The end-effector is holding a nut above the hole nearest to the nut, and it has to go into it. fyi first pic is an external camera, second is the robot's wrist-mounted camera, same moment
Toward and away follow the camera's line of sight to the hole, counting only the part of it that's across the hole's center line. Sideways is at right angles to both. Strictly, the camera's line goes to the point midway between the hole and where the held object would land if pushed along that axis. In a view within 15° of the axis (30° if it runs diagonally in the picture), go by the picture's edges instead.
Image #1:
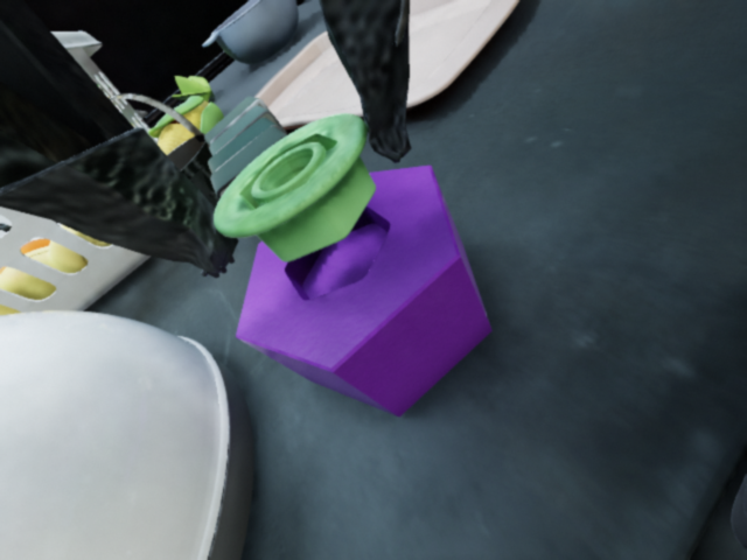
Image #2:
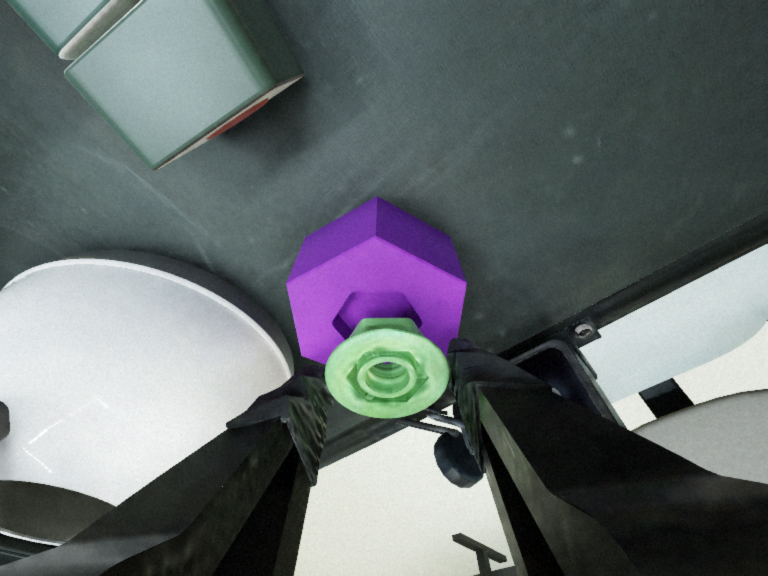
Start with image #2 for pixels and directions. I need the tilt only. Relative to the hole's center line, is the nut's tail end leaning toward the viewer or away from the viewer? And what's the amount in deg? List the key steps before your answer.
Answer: Leading end at (386, 347)
10 mm back along its center line: (387, 372)
If it were straight, that would be at (386, 373)
The difference has a component of 1.3 px toward the viewer
At about 2.33 px/mm, that's 1.3 / 2.33 = 0.6 mm
Its tail end leans asin(0.6 / 10) = 3° that way, so its leading end points away from the viewer
=> toward, 3°
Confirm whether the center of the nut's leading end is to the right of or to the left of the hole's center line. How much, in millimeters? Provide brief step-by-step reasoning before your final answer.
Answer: Leading end at (386, 347), hole at (377, 323)
Gap along the axis ≈ 10.3 mm
Pushed straight in, it lands at (386, 325)
Its miss has a component of 9.1 px to the right
Scale that way ≈ 3.0 px/mm
Offset = 9.1 / 3.0 = 3.0 mm
=> right, 3.0 mm
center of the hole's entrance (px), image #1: (334, 248)
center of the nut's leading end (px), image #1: (321, 215)
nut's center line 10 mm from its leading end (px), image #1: (293, 178)
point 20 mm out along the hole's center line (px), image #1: (281, 185)
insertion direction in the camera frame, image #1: [0.45, 0.56, 0.70]
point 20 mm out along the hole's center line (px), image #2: (376, 370)
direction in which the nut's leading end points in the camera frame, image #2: [-0.01, -0.53, 0.85]
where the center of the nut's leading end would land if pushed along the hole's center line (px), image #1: (345, 245)
